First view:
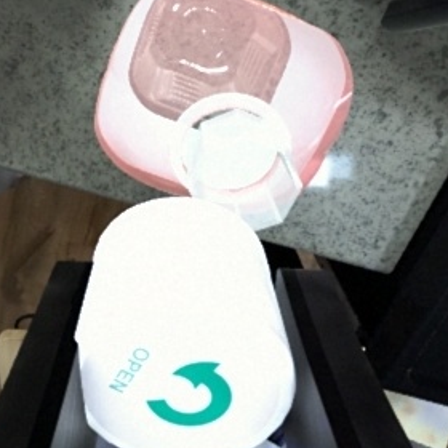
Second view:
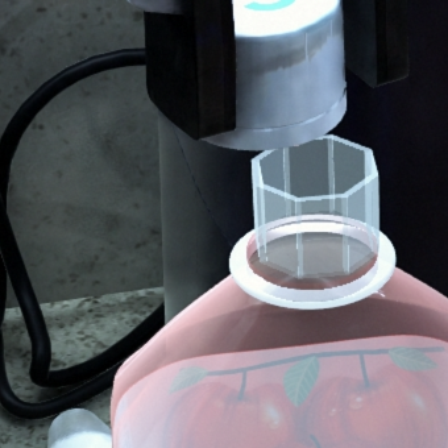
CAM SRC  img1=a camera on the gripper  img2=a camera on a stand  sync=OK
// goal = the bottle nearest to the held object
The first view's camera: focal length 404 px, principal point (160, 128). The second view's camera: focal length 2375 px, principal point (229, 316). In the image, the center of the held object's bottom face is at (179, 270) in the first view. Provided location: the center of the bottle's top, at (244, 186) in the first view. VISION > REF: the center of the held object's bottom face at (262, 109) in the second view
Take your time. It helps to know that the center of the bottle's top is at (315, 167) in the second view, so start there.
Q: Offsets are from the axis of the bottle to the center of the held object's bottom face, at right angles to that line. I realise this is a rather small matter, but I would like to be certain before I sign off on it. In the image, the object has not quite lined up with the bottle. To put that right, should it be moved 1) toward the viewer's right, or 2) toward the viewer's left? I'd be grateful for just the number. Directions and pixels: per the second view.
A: 1
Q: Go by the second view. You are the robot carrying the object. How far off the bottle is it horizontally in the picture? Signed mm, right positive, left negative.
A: -9.5 mm
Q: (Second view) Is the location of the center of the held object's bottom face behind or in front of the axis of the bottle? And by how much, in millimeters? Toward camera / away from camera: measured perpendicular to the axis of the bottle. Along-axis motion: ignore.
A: in front, 12.3 mm
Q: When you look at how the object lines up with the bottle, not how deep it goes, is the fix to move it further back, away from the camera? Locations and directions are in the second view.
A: Yes
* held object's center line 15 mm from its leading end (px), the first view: (177, 339)
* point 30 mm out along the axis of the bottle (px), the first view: (271, 279)
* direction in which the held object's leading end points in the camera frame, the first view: [0.06, -0.33, 0.94]
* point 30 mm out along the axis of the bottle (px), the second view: (310, 28)
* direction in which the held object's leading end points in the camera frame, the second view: [0.04, 0.82, 0.57]
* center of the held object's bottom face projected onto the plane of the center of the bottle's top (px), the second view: (266, 203)
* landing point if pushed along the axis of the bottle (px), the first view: (180, 211)
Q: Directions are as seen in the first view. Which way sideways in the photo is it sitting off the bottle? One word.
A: left
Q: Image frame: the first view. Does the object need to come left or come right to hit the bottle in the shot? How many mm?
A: Right, 14.8 mm
